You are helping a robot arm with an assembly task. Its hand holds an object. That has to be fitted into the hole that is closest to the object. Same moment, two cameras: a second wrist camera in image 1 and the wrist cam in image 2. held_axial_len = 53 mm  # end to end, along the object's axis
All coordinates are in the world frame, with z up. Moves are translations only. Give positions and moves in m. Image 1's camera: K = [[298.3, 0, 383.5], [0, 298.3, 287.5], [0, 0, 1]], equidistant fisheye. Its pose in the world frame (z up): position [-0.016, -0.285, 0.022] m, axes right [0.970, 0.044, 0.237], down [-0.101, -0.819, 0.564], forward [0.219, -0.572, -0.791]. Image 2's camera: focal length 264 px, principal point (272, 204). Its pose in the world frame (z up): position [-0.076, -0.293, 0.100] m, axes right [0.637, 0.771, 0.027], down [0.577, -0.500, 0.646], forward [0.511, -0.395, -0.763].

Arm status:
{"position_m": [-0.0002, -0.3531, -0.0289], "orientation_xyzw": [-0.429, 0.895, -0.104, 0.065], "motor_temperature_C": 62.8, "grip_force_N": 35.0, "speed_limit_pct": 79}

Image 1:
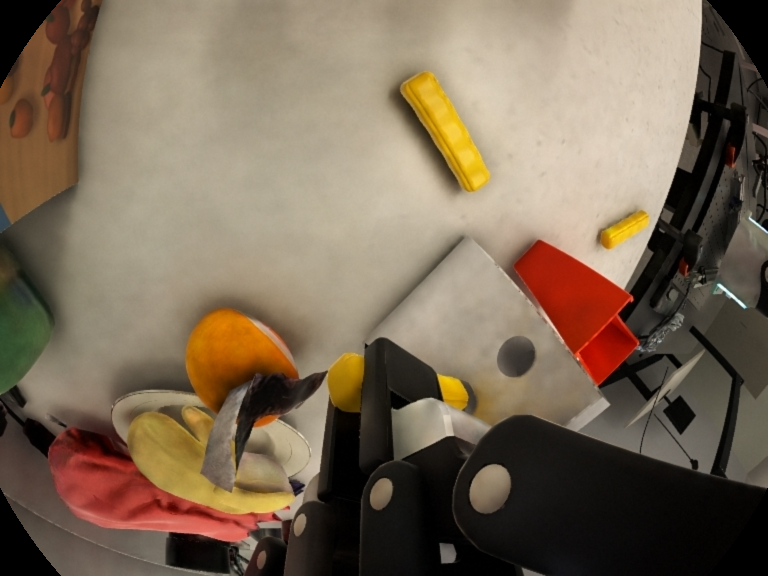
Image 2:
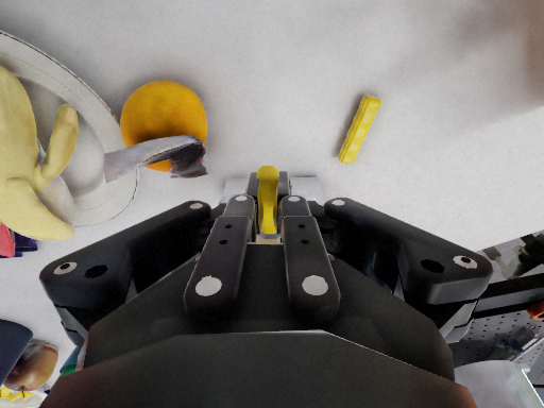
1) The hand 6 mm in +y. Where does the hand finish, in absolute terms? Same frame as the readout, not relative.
[-0.0002, -0.3471, -0.0289]
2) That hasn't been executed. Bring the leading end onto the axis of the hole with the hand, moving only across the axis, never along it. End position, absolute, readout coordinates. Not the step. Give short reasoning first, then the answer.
Now at [-0.0002, -0.3531, -0.0289]
Move by [0.0001, 0.0001, 0.0021]
x: -0.0002 + 0.0001 = -0.0001
y: -0.3531 + 0.0001 = -0.3530
z: -0.0289 + 0.0021 = -0.0268
So: [-0.0001, -0.3530, -0.0268]
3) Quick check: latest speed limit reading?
79%
